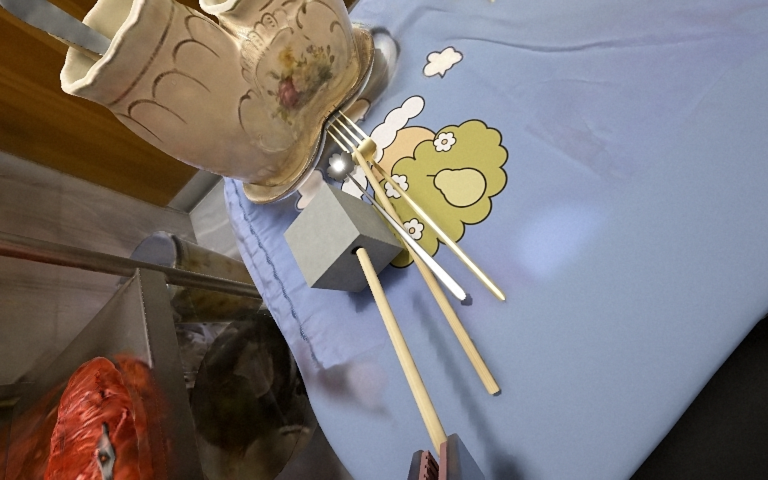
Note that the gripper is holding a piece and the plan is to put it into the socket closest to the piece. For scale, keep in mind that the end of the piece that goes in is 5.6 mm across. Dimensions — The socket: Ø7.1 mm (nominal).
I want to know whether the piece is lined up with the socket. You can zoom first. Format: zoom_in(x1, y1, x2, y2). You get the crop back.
zoom_in(300, 200, 400, 300)
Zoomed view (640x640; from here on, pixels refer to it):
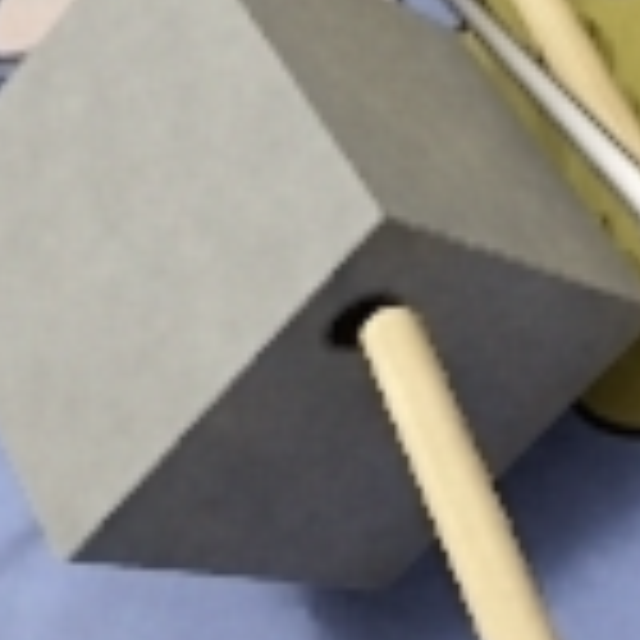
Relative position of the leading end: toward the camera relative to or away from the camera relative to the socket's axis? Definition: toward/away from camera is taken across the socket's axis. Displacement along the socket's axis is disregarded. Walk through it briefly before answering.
Leading end at (386, 320), socket at (361, 322)
Gap along the axis ≈ 9.6 mm
Pushed straight in, it lands at (337, 245)
Its miss has a component of 78.3 px toward the camera
Scale that way ≈ 5.82 px/mm
Offset = 78.3 / 5.82 = 13.5 mm
=> toward
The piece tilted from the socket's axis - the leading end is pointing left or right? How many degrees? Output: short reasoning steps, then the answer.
Leading end at (386, 320)
20 mm back along its center line: (464, 507)
If it were straight, that would be at (496, 491)
The difference has a component of 35.7 px left
At about 12.03 px/mm, that's 35.7 / 12.03 = 3.0 mm
Its tail end leans asin(3.0 / 20) = 9° that way, so its leading end points right
=> 9 degrees right
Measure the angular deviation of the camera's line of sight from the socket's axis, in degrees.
58
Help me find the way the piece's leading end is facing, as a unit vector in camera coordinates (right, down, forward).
[-0.37, -0.76, 0.53]
